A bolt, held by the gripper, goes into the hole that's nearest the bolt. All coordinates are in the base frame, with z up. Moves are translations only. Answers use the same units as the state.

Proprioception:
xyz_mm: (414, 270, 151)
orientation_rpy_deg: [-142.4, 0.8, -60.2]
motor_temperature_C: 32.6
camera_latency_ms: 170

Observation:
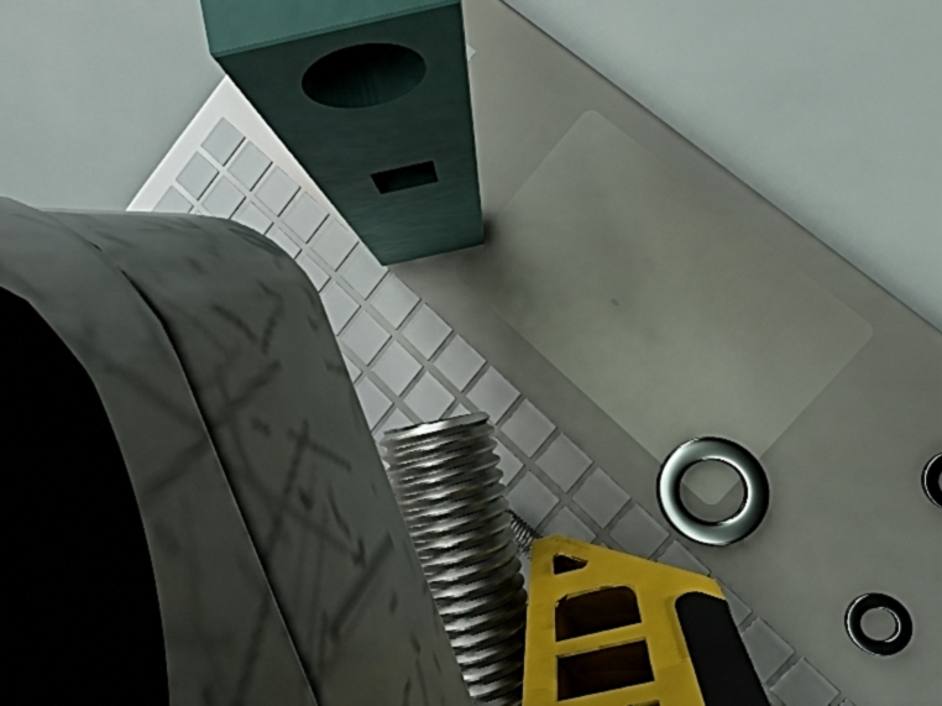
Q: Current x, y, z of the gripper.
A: (414, 270, 151)
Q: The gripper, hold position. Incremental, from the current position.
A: (0, 0, 0)
